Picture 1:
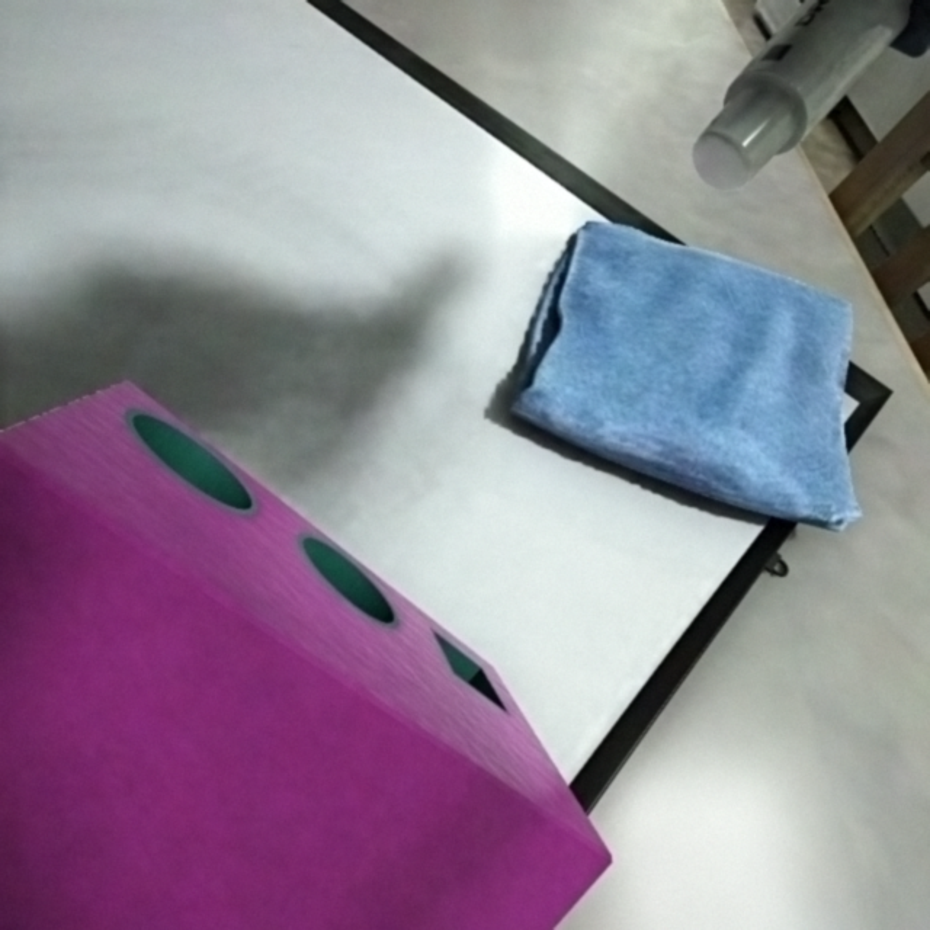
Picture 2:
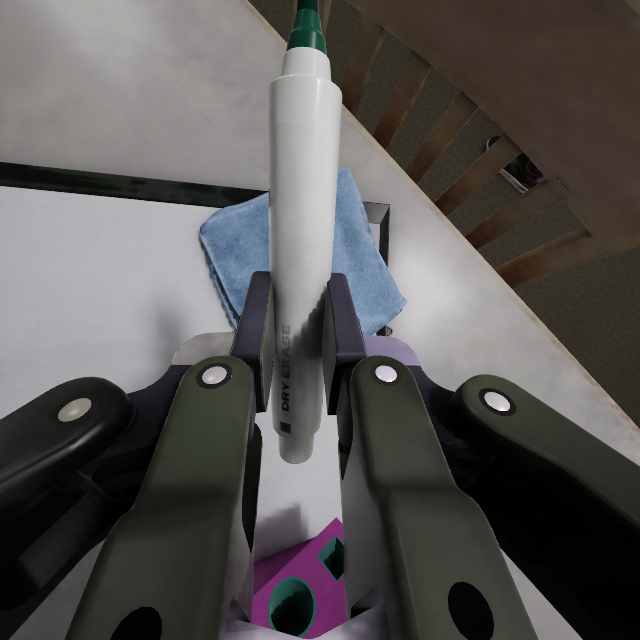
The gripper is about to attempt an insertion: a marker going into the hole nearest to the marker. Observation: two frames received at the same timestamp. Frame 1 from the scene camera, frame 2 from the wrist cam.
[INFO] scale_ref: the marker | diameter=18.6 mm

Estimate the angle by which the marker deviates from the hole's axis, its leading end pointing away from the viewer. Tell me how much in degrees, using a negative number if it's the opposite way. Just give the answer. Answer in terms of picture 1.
-1
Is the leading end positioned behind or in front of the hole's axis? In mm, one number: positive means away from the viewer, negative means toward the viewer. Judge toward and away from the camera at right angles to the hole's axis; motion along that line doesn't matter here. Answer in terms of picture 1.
0.3
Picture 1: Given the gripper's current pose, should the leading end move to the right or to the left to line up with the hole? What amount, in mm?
2.8 mm right
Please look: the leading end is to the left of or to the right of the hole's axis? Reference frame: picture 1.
left
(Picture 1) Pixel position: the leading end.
[718, 165]
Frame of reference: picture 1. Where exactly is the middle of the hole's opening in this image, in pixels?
[349, 579]
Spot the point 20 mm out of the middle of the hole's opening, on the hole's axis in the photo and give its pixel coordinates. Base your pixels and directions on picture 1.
[422, 501]
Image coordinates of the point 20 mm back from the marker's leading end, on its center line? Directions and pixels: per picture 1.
[782, 94]
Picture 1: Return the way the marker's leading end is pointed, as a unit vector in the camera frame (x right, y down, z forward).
[-0.67, 0.74, -0.07]
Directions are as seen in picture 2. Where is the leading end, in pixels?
[295, 451]
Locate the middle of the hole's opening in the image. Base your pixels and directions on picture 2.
[292, 606]
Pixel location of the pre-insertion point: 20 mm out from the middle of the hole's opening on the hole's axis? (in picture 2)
[293, 583]
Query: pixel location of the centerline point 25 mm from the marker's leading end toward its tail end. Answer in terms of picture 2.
[297, 396]
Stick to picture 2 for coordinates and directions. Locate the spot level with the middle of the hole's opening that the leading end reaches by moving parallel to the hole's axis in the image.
[286, 607]
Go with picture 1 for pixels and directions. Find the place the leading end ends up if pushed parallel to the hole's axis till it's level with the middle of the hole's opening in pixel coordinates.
[339, 569]
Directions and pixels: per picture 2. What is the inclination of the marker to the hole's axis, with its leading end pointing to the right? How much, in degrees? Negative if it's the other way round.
1
